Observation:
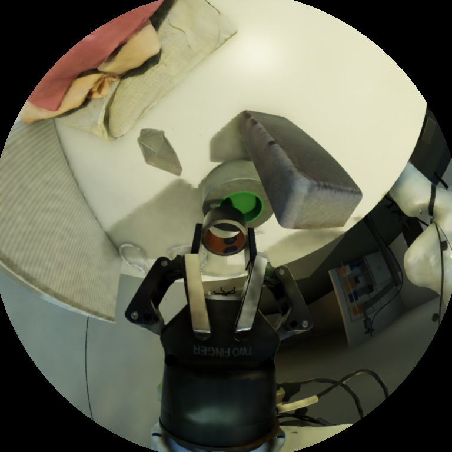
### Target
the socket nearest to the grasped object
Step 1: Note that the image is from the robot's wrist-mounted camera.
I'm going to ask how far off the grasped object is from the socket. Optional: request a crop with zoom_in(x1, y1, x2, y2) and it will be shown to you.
zoom_in(180, 150, 300, 270)
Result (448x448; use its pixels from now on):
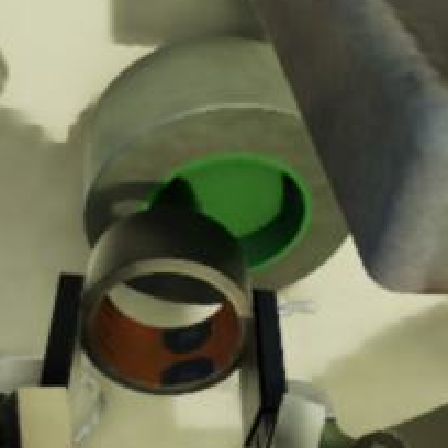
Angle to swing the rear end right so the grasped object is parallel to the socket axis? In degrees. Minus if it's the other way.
3
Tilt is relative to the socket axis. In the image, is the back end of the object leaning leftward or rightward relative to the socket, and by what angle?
Leftward, 3°
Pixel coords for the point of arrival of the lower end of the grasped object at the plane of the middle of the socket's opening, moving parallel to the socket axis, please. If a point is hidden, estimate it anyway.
(162, 224)
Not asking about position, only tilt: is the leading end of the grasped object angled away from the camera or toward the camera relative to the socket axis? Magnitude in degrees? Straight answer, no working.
Away, 16°
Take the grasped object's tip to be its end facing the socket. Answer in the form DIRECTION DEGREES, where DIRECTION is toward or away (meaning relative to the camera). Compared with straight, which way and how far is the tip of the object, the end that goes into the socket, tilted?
away 16
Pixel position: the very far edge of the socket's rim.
(231, 272)
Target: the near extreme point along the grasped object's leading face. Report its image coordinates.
(156, 206)
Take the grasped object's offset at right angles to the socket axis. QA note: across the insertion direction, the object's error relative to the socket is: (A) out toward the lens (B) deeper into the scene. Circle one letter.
A
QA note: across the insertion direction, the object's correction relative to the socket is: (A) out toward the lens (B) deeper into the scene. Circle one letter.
B
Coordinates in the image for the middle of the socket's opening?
(226, 221)
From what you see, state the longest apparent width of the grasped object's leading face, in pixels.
158 px
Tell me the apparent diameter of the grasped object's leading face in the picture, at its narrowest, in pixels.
130 px
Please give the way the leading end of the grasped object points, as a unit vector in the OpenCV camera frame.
[0.01, -0.58, 0.81]
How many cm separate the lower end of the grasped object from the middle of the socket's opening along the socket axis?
2.1 cm
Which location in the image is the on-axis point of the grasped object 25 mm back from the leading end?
(166, 332)
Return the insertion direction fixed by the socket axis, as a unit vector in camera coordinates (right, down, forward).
[-0.08, -0.78, 0.62]
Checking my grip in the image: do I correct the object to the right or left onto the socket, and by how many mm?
Right, 20 mm
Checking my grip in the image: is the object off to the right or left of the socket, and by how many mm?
Left, 20 mm
